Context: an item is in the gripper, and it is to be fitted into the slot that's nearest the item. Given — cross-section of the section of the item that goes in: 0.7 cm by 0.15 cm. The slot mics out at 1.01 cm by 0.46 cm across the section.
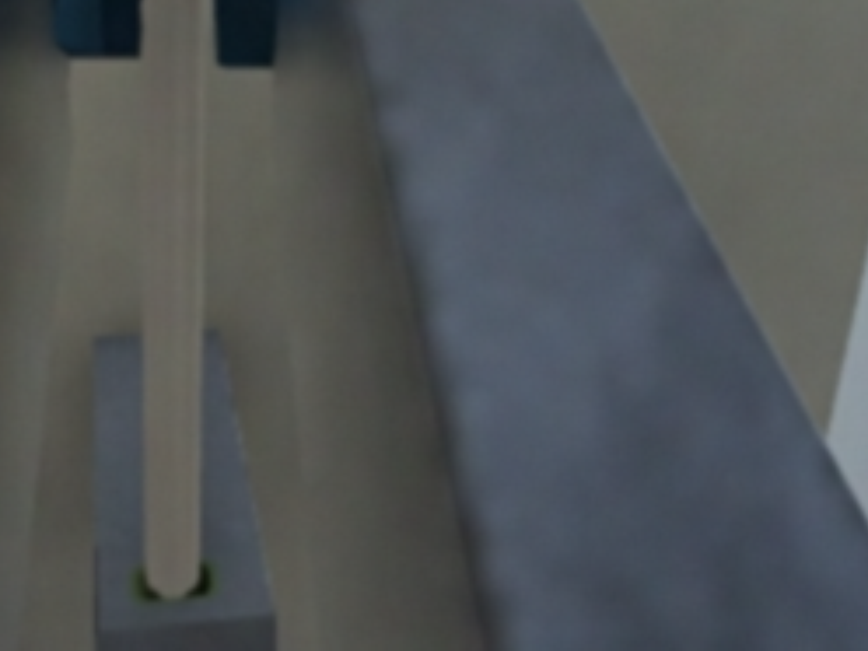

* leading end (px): (172, 590)
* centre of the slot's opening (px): (174, 581)
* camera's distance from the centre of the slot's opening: 18.2 cm
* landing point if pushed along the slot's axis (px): (172, 624)
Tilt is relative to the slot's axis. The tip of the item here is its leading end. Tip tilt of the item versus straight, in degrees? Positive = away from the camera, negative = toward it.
+17°
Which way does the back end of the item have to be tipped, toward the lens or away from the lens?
Away from the lens
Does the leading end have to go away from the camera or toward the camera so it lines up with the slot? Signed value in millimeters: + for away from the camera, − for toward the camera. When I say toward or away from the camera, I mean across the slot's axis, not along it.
6
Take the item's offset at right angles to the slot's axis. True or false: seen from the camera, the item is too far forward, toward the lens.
True
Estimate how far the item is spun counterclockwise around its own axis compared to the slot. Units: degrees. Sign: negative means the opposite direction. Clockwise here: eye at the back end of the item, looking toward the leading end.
-5
